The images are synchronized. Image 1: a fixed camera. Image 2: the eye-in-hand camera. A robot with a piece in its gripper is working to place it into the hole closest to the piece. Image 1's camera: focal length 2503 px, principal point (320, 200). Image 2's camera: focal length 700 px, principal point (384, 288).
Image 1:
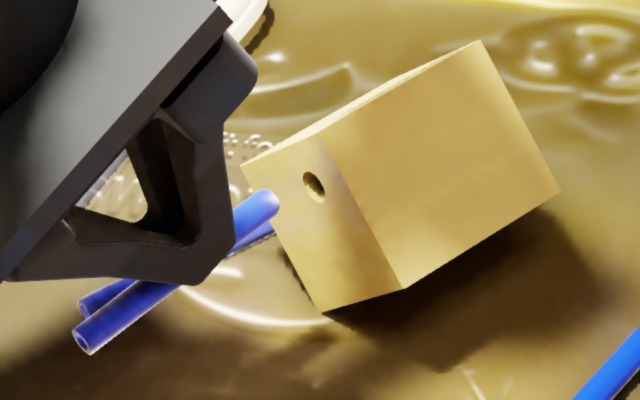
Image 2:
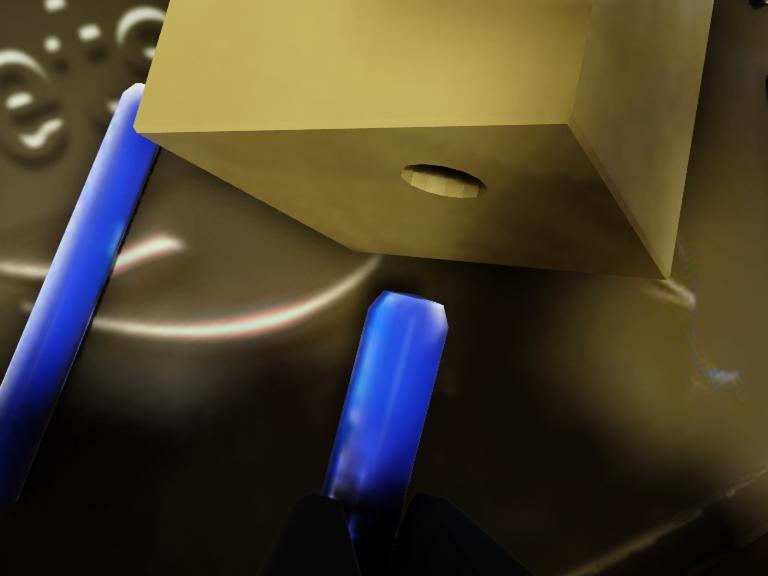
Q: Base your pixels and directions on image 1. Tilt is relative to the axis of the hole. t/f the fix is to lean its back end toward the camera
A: true

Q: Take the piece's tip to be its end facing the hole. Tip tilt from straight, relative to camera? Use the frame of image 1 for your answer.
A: 7° toward the camera.

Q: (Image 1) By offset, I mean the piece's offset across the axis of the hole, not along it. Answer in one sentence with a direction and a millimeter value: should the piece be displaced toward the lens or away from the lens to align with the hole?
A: It should be displaced 1 mm away from the lens.

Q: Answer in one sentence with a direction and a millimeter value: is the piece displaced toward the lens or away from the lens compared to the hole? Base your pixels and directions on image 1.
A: It is displaced 1 mm toward the lens.

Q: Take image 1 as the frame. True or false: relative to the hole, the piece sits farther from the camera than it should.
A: False

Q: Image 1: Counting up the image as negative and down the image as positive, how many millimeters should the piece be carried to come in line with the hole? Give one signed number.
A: +3 mm

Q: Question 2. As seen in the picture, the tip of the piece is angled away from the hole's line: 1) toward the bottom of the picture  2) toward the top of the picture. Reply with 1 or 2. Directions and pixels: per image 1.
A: 2

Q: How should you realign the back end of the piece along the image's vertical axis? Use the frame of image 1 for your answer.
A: Tilt it up
